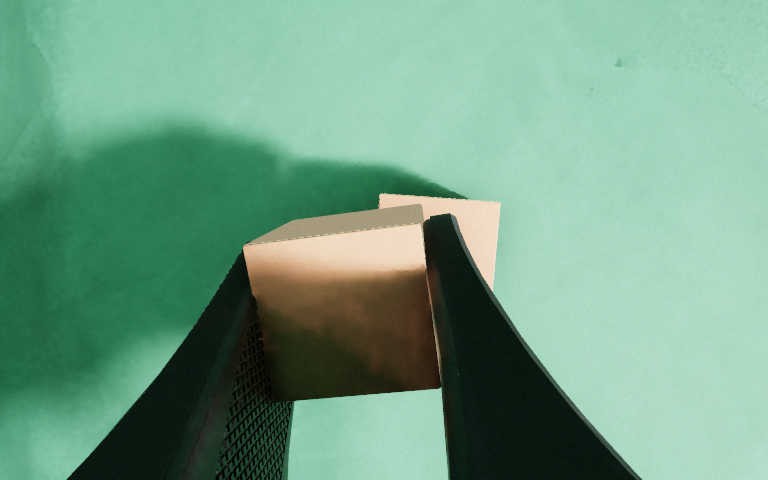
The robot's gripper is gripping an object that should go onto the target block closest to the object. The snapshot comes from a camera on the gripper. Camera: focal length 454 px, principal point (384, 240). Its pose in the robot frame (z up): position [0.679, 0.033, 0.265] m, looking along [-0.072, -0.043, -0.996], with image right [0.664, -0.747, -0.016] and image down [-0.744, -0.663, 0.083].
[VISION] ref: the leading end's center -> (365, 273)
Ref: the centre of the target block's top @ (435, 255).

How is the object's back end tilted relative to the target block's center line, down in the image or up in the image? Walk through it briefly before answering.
Leading end at (365, 273)
20 mm back along its center line: (351, 300)
If it were straight, that would be at (359, 289)
The difference has a component of 11.0 px down in the image
At about 5.13 px/mm, that's 11.0 / 5.13 = 2.1 mm
Its back end leans asin(2.1 / 20) = 6° that way, so its leading end points up in the image
Answer: down
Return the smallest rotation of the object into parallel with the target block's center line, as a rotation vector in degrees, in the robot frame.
[-1, 7, 0]
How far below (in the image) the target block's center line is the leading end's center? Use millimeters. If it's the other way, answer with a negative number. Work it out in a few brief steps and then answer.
Leading end at (365, 273), target block at (435, 255)
Gap along the axis ≈ 9.0 mm
Pushed straight on, it lands at (367, 267)
Its miss has a component of 12.2 px down in the image
Scale that way ≈ 3.9 px/mm
Offset = 12.2 / 3.9 = 3.1 mm
Answer: 3.1
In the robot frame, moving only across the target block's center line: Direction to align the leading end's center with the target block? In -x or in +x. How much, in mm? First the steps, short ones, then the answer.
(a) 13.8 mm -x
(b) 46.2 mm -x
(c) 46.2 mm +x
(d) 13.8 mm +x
Move right ≈ 17.4 mm, along [0.66, -0.75, 0.00]
Move down in the image ≈ -3.1 mm, along [-0.75, -0.66, 0.00]
x: 17.4 × 0.66 + -3.1 × -0.75 = 13.8 mm
Answer: d
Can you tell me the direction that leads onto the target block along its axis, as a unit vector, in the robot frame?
[0.00, 0.00, -1.00]
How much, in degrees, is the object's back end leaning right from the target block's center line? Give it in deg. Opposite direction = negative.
-4
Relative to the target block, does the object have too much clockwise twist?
No.
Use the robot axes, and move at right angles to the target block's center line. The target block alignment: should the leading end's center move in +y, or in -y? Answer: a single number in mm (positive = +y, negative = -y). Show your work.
Move right ≈ 17.4 mm, along [0.66, -0.75, 0.00]
Move down in the image ≈ -3.1 mm, along [-0.75, -0.66, 0.00]
y: 17.4 × -0.75 + -3.1 × -0.66 = -11.0 mm
Answer: -11.0
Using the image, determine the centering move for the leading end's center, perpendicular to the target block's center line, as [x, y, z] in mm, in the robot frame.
[13.9, -10.9, 0.0]
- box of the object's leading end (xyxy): [291, 202, 437, 338]
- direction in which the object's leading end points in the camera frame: [0.09, -0.19, 0.98]
